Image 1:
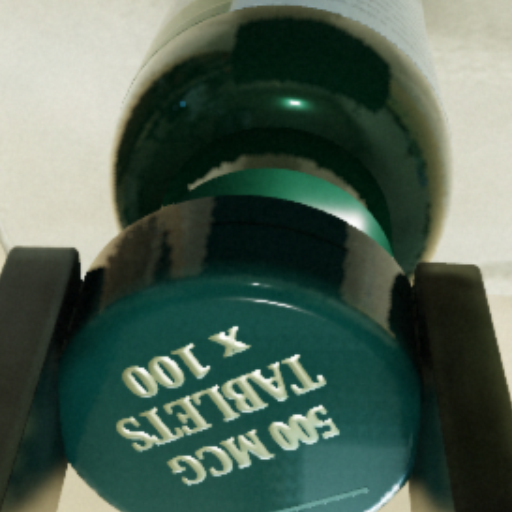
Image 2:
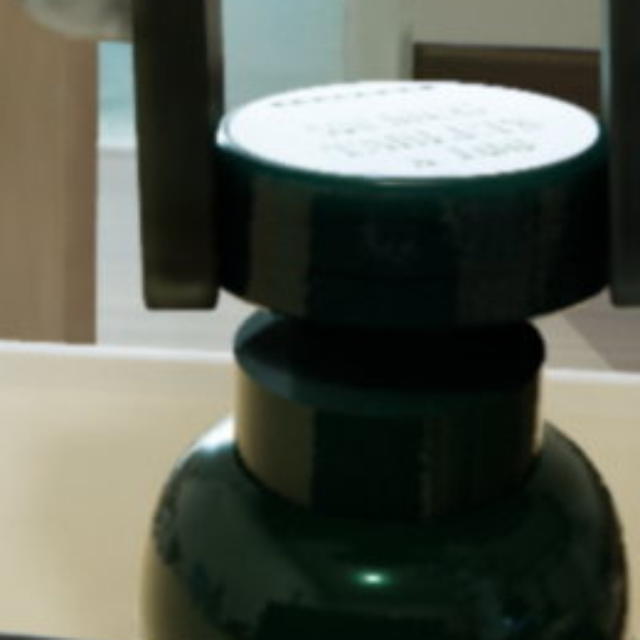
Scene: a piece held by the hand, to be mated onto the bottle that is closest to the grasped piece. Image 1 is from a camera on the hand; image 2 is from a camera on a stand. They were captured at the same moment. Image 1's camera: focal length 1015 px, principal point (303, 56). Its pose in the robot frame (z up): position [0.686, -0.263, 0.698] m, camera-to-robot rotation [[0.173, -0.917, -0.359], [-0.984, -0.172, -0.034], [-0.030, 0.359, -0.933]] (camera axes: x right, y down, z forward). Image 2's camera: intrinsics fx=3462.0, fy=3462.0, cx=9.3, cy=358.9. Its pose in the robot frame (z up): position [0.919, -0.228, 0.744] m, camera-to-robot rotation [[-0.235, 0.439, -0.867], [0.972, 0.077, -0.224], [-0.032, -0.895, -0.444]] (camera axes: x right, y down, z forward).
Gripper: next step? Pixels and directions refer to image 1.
Tilt the piece's tail end 7° nearer to the camera, pivoting on its leading end. Move the piece 2 mm to the right and 3 mm nearer to the camera. Then push it straight on.

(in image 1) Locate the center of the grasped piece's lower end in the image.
(249, 332)

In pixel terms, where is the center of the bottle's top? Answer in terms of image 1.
(270, 280)

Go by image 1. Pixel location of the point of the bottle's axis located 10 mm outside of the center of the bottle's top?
(264, 330)

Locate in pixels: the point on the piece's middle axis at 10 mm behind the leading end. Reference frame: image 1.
(241, 399)

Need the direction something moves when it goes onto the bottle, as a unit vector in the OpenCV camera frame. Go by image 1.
[0.03, -0.36, 0.93]

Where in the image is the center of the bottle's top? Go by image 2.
(388, 346)

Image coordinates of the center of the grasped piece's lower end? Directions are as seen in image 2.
(409, 268)

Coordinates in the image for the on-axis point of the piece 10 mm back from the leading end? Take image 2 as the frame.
(411, 169)

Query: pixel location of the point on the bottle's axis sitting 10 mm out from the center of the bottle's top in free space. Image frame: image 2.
(390, 253)

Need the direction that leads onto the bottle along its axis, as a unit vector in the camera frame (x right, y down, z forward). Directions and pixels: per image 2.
[0.03, 0.90, 0.44]

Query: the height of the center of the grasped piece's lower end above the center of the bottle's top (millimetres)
7

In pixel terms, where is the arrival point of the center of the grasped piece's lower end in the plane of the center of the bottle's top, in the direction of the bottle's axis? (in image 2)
(408, 335)

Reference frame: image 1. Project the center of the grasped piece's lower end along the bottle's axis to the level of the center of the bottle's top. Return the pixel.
(253, 295)
